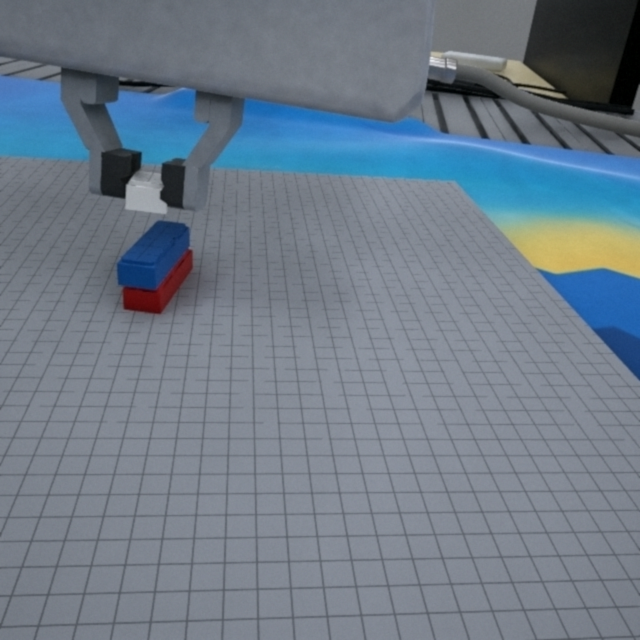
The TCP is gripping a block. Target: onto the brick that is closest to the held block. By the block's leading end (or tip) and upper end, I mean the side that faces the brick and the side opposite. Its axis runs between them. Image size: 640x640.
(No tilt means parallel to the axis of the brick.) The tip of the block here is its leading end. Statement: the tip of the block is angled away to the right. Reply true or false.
false
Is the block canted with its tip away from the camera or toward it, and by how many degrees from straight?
Tip toward the camera, 6°
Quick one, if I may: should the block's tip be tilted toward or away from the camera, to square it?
Away
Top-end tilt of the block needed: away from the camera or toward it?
The top end needs tilting 6° toward the camera.
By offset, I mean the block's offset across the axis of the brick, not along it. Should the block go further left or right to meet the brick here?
right
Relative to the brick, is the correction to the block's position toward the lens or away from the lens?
Away from the lens
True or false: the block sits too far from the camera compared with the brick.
False
